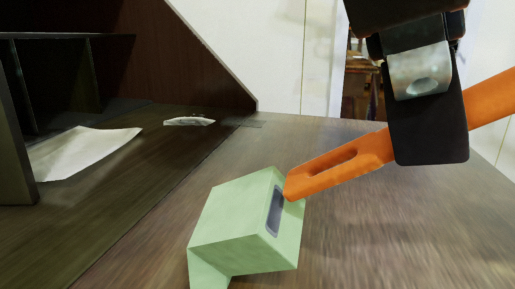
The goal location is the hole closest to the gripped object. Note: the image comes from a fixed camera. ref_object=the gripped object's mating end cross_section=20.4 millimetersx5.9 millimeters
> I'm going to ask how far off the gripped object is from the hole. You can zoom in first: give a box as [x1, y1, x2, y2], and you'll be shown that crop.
[210, 100, 390, 280]
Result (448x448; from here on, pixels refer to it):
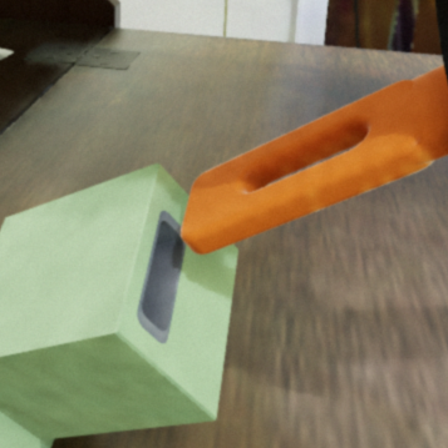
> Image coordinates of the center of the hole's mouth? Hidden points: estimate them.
(163, 273)
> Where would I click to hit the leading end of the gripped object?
(191, 217)
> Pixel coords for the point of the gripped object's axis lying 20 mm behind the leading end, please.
(275, 180)
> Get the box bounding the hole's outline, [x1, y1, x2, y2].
[140, 216, 184, 335]
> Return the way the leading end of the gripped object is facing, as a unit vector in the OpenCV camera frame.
[-0.73, 0.42, 0.53]
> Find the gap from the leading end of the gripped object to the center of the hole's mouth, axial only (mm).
5.6
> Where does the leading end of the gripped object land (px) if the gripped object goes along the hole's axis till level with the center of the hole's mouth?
(169, 224)
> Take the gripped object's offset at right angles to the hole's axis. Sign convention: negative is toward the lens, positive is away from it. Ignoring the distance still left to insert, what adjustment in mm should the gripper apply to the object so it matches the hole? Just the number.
-6.8
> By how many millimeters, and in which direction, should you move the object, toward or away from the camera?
6.8 mm toward the camera
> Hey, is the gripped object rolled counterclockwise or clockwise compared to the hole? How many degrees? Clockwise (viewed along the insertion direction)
6° clockwise
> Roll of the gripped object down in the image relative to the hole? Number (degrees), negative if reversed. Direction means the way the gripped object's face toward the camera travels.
-6
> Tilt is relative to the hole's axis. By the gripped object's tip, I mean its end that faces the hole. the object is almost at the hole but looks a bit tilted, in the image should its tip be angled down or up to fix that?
its tip should be angled up.
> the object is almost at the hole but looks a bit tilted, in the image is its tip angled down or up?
its tip is angled down.
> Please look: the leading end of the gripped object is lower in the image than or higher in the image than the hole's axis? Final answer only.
Higher
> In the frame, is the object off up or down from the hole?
up
